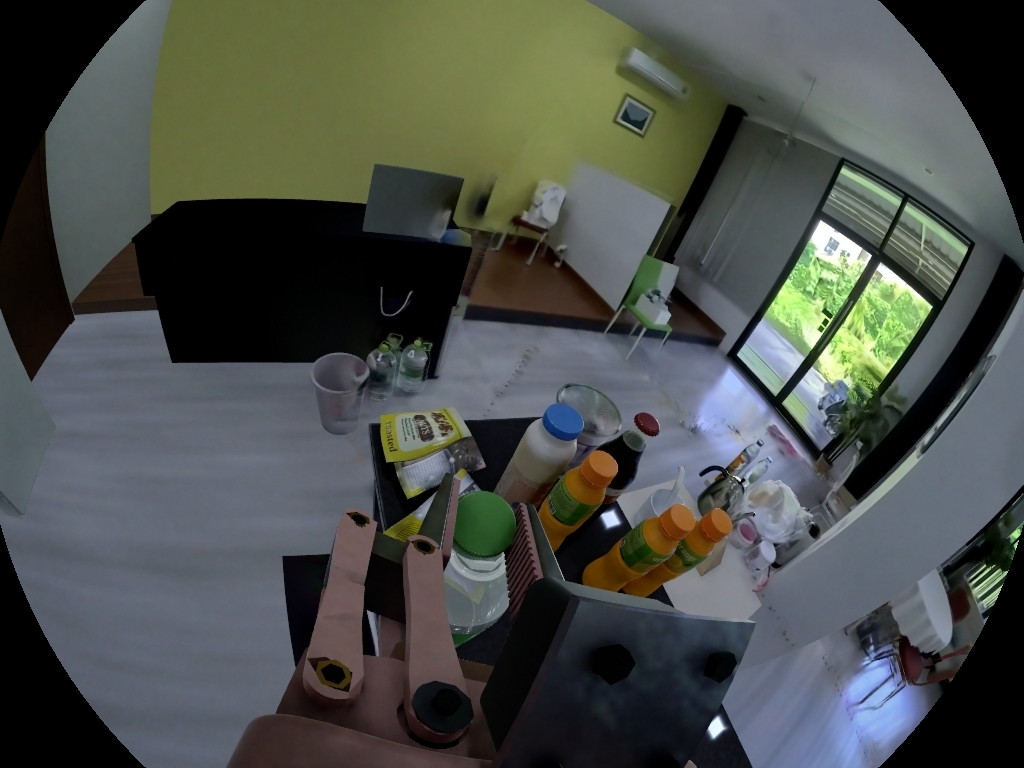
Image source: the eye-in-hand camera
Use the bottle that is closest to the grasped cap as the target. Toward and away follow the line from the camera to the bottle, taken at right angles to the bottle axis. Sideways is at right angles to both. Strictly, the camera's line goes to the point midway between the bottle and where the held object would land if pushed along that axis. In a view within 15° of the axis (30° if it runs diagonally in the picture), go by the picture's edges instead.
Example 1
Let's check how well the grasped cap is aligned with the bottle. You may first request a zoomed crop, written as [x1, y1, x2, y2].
[400, 480, 550, 630]
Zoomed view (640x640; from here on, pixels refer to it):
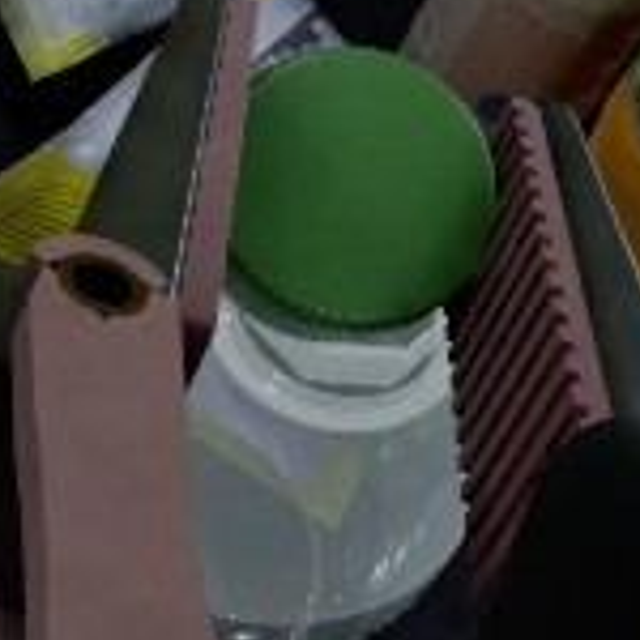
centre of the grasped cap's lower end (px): (328,204)
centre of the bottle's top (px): (365,260)
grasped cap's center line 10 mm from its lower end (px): (355,186)
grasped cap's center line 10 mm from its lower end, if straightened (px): (353,160)
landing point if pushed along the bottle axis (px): (315,226)
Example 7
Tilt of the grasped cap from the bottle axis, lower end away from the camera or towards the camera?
away
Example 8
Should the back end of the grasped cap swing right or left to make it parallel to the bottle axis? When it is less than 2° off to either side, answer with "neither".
left
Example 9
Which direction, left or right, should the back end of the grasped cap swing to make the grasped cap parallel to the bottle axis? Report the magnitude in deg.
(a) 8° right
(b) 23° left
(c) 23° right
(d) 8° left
d
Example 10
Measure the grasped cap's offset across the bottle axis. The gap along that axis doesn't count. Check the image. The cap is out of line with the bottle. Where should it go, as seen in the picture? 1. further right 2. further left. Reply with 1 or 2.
1
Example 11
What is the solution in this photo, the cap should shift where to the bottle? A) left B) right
B
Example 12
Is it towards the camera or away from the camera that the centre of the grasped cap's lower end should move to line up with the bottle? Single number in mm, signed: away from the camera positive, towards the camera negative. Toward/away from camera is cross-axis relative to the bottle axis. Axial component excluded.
-1
